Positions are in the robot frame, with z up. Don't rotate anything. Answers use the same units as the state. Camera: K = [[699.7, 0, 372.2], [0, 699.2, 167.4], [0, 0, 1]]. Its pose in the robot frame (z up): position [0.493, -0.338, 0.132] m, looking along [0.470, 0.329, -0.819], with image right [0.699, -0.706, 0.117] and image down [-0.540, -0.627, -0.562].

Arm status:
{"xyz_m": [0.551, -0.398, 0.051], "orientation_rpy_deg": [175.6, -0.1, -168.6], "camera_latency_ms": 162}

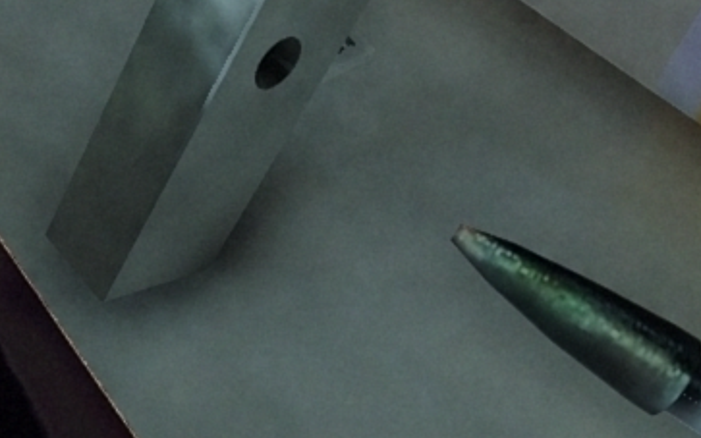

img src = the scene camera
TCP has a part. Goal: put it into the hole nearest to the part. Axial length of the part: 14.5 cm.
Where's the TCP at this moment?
[0.551, -0.398, 0.051]

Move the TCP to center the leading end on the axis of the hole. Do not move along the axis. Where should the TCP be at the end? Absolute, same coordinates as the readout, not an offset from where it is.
[0.551, -0.398, 0.053]

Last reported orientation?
[175.6, -0.1, -168.6]
